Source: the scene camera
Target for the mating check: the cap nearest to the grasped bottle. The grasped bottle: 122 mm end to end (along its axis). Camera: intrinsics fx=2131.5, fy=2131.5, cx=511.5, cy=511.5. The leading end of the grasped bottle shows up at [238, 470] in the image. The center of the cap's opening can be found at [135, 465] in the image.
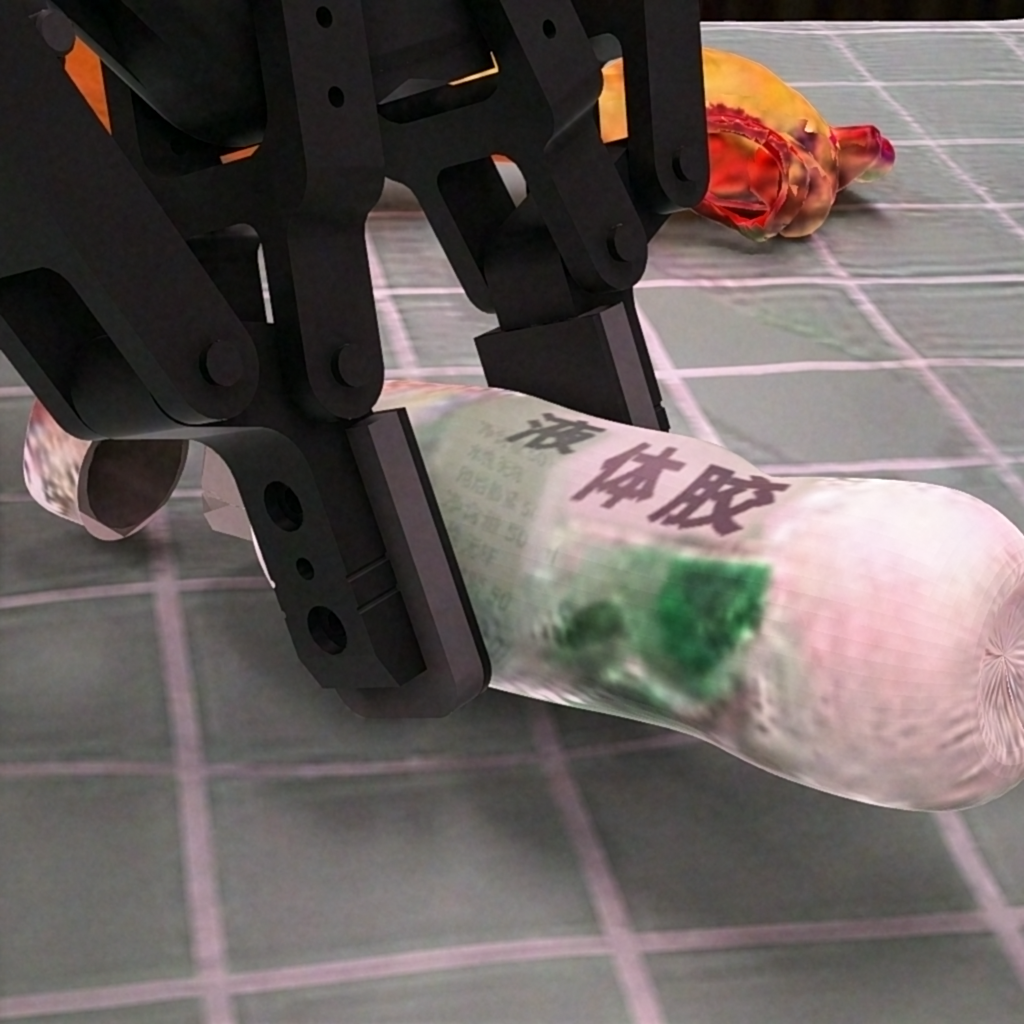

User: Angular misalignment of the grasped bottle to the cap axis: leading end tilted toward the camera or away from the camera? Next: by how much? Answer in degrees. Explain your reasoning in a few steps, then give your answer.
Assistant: If it were straight, the grasped bottle would be seen about 53° from end-on
It's seen about 47° from end-on
Its back end leans 53 - 47 = 6° toward the camera, so its leading end points away from the camera
=> away, 6°
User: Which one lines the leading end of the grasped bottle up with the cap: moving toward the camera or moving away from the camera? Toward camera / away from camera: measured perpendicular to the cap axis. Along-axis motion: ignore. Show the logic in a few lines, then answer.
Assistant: Leading end at [238, 470], cap at [135, 465]
Gap along the axis ≈ 13.2 mm
Pushed straight in, it lands at [171, 441]
Its miss has a component of 23.5 px away from the camera
Scale that way ≈ 4.41 px/mm
Offset = 23.5 / 4.41 = 5.3 mm
=> toward
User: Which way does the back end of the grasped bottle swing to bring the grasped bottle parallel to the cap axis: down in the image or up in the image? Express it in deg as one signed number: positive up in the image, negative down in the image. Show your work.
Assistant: Leading end at [238, 470]
50 mm back along its center line: [517, 538]
If it were straight, that would be at [522, 590]
The difference has a component of 45.6 px up in the image
At about 7.68 px/mm, that's 45.6 / 7.68 = 5.9 mm
Its back end leans asin(5.9 / 50) = 7° that way, so its leading end points down in the image
=> -7
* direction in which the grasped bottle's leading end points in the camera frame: [-0.80, -0.19, 0.58]
